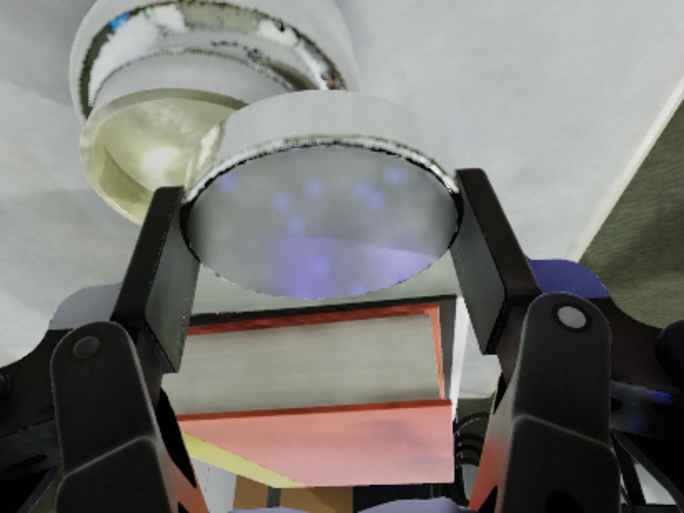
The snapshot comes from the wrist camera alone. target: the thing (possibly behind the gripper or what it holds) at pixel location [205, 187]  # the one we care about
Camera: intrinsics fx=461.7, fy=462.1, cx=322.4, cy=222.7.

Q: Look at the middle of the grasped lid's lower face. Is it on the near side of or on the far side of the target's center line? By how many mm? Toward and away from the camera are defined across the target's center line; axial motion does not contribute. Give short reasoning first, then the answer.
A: Leading end at (320,194), target at (205,187)
Gap along the axis ≈ 4.5 mm
Pushed straight on, it lands at (321,180)
Its miss has a component of 24.2 px to the near side
Scale that way ≈ 2.51 px/mm
Offset = 24.2 / 2.51 = 9.6 mm
=> 9.6 mm to the near side
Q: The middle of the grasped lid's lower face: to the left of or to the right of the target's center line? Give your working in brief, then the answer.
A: Leading end at (320,194), target at (205,187)
Gap along the axis ≈ 4.5 mm
Pushed straight on, it lands at (321,180)
Its miss has a component of 113.3 px right
Scale that way ≈ 3.99 px/mm
Offset = 113.3 / 3.99 = 28.4 mm
=> Right
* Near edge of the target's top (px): (204,93)
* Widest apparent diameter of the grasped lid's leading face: 266 px
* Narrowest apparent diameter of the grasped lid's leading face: 171 px
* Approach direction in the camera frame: [0.04, -0.82, 0.58]
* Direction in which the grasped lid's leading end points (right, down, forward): [-0.04, -0.82, 0.58]
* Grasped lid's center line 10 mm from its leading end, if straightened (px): (319,228)
